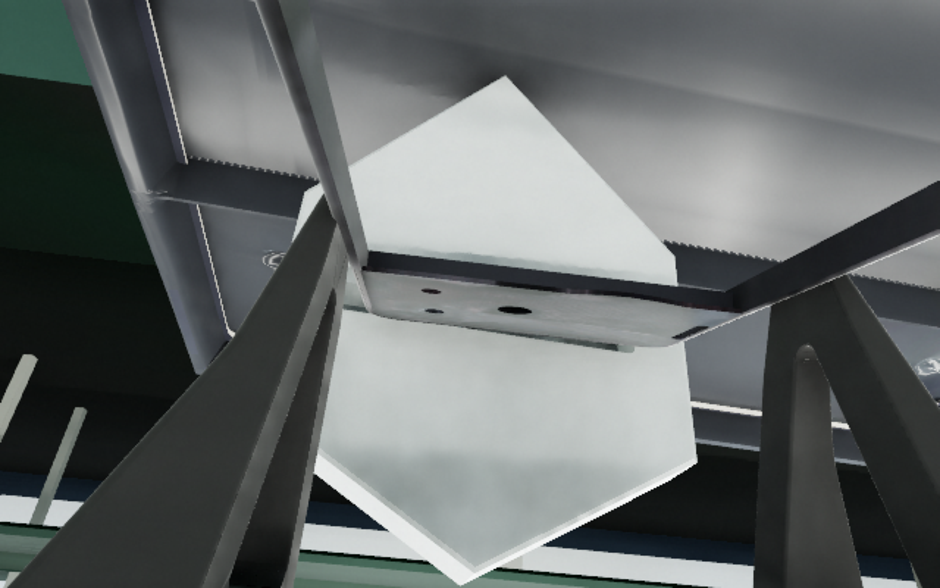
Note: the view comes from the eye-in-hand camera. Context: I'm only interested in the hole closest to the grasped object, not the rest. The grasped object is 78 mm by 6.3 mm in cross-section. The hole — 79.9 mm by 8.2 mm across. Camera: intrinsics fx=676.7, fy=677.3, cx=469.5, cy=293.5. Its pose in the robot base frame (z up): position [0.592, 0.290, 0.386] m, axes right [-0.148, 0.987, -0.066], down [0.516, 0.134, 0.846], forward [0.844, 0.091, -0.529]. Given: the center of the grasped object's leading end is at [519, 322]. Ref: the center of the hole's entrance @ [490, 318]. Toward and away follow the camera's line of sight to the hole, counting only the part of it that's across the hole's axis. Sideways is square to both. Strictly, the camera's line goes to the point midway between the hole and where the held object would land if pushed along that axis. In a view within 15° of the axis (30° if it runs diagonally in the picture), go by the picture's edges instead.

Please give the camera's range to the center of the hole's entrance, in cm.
17.9 cm

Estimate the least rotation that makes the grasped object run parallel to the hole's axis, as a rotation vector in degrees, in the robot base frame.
[-1, -19, -5]

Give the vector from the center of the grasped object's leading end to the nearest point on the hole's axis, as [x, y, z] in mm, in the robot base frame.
[-0.3, -6.9, -2.3]

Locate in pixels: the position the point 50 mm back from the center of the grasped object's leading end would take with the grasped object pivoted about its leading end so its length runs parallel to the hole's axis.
[582, 201]

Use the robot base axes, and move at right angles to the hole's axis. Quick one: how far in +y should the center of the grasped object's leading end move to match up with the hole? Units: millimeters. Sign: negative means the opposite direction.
-6.9

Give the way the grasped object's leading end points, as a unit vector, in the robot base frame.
[0.95, 0.04, -0.32]

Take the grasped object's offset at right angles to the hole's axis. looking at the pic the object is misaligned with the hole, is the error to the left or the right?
to the right

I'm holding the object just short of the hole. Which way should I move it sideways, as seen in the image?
Left.

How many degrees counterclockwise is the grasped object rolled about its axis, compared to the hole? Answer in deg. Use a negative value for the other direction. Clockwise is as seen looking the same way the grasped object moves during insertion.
1

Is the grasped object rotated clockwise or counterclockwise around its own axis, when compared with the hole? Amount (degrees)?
counterclockwise, 1 degree

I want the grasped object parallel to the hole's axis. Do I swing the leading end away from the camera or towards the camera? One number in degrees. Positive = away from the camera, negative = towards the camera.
-19

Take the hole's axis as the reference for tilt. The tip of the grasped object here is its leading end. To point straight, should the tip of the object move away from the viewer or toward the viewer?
toward

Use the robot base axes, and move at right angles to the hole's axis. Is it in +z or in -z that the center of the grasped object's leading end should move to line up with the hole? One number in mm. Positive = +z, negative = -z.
-2.3

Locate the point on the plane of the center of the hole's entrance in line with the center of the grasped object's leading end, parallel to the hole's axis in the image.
[515, 329]

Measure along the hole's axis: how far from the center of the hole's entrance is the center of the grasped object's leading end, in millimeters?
3.9 mm

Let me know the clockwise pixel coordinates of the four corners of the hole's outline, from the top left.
[341, 281], [633, 327], [635, 354], [336, 308]

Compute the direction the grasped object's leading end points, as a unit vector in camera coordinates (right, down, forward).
[-0.08, 0.23, 0.97]

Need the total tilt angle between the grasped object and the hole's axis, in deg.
19 degrees
